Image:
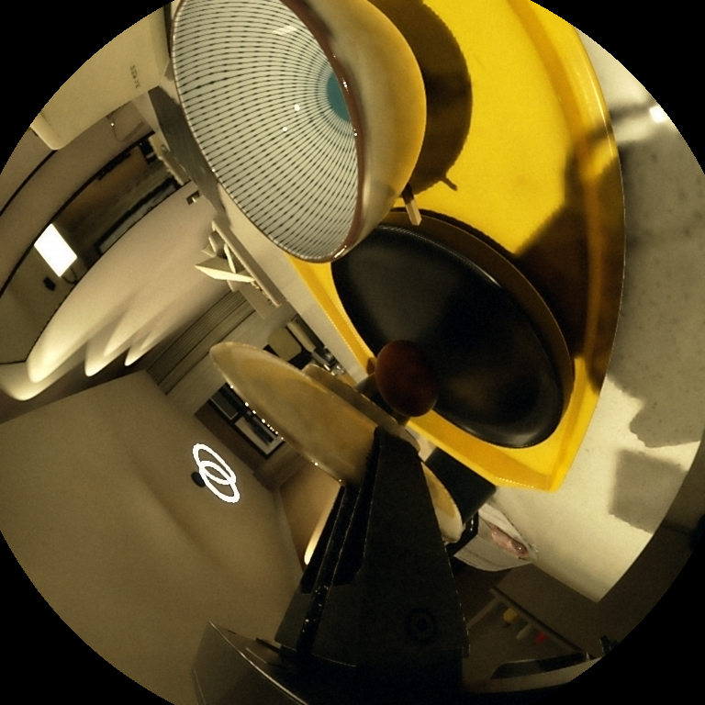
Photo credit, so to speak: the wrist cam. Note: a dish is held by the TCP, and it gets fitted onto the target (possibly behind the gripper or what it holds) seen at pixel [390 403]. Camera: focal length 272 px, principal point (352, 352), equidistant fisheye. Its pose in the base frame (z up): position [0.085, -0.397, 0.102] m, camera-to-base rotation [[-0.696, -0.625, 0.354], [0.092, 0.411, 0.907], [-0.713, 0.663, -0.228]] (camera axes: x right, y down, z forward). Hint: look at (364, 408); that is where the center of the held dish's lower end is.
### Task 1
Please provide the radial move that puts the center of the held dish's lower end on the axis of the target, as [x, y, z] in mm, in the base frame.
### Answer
[-6.9, 16.5, 0.0]
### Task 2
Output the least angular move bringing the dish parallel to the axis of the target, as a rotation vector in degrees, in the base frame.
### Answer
[1, 8, 0]
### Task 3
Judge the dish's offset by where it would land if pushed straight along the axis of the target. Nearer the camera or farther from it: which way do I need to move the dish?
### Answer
Farther from it.
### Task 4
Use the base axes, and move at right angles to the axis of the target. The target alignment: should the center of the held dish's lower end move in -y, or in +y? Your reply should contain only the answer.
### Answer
+y
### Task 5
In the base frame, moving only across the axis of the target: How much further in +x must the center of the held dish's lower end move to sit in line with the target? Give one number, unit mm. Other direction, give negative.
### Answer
-6.9
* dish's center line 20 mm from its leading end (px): (344, 434)
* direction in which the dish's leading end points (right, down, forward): [0.61, -0.75, 0.25]
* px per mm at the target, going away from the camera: 0.3
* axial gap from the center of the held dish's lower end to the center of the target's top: 17.2 mm
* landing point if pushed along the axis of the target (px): (383, 389)
